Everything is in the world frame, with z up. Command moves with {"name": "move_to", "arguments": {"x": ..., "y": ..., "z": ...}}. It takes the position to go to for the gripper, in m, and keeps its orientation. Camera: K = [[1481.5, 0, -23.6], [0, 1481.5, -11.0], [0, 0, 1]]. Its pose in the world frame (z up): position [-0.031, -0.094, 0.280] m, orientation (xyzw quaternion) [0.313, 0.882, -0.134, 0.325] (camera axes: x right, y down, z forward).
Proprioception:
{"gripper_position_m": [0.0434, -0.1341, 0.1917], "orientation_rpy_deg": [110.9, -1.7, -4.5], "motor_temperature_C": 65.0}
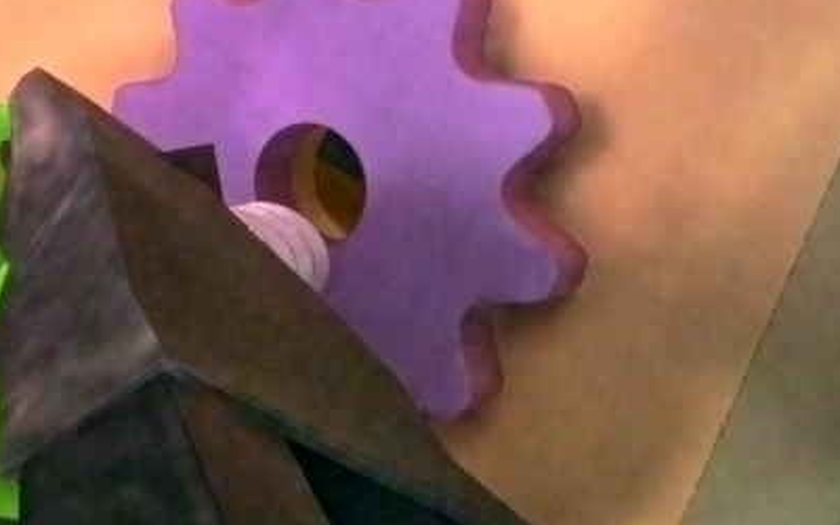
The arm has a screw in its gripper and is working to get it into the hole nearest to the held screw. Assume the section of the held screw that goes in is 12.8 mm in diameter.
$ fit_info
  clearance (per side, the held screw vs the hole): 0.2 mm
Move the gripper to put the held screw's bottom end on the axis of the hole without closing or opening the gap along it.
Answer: {"name": "move_to", "arguments": {"x": 0.0369, "y": -0.1385, "z": 0.1917}}
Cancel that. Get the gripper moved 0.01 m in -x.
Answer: {"name": "move_to", "arguments": {"x": 0.0334, "y": -0.1341, "z": 0.1917}}
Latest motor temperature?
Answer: 65.0 C
